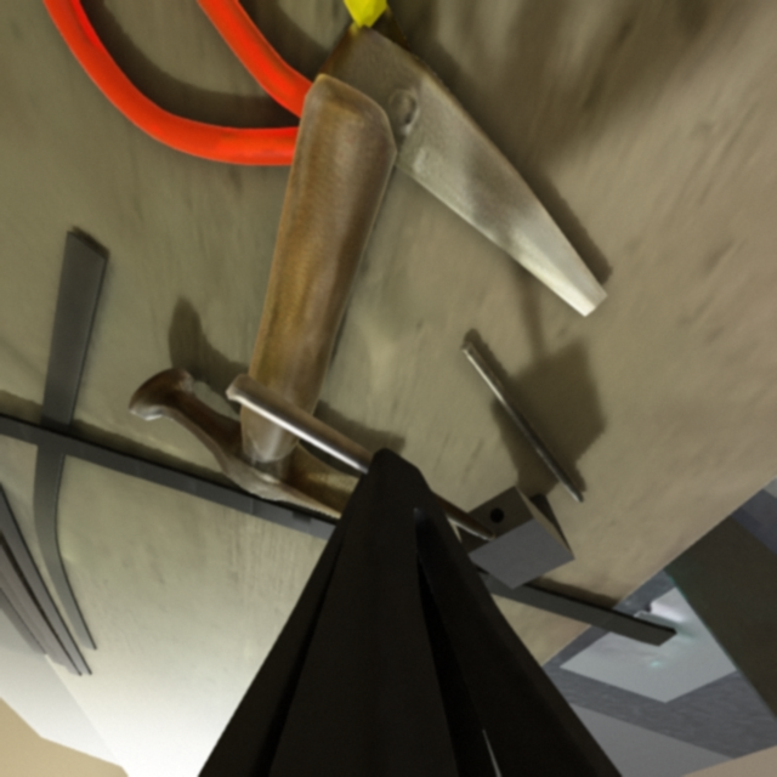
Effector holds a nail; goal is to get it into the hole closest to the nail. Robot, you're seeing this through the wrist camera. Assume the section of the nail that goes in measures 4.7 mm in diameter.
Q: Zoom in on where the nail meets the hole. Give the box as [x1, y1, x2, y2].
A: [410, 460, 540, 590]
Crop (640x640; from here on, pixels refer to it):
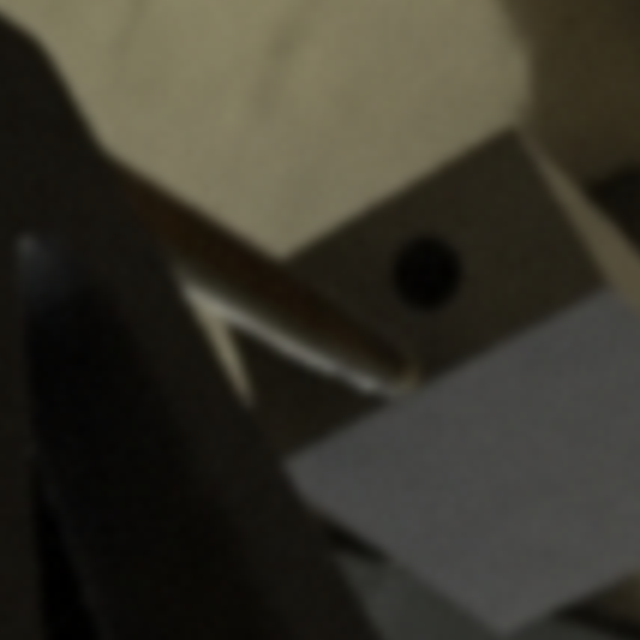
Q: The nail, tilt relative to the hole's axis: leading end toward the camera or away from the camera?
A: Away
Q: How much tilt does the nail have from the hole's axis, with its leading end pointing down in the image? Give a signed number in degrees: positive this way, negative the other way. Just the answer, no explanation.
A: -4.3
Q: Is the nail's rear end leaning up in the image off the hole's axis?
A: No
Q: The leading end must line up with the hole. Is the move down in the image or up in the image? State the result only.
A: Up
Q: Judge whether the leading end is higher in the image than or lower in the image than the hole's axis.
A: Lower
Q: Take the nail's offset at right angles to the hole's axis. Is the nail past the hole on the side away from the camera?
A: No
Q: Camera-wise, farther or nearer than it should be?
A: Nearer
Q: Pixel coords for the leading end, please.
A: [394, 369]
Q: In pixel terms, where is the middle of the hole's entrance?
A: [426, 272]
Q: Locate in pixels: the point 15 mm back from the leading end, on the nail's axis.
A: [286, 305]
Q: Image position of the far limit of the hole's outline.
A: [398, 250]
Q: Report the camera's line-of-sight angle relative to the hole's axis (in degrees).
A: 34.4
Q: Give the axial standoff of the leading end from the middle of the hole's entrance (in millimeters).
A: 1
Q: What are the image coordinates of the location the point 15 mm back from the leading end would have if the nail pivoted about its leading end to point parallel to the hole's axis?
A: [281, 278]
